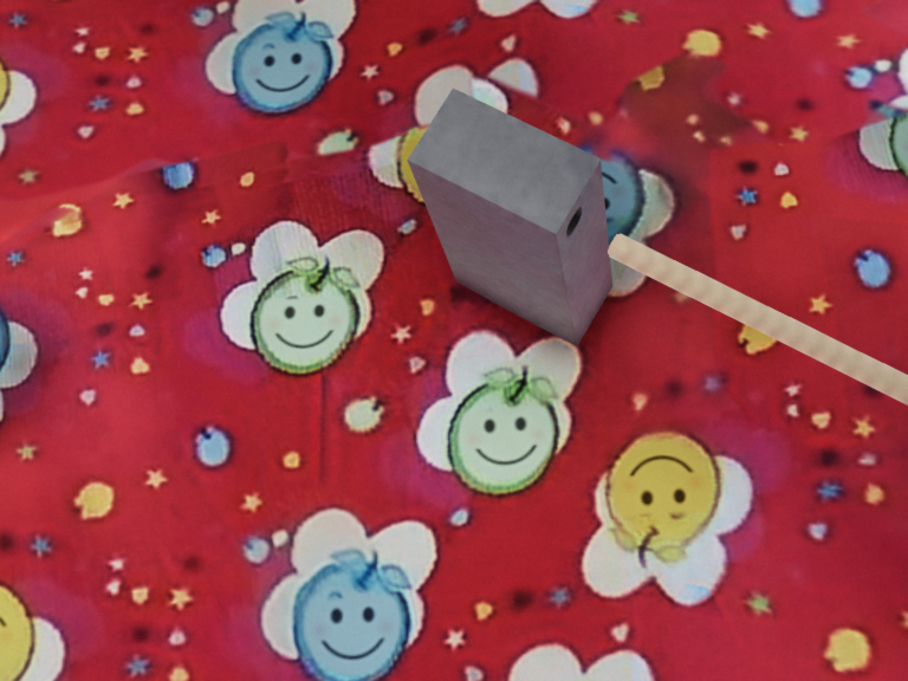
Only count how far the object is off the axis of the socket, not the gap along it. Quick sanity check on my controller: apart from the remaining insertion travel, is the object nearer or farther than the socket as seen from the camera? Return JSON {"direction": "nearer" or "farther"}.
{"direction": "nearer"}
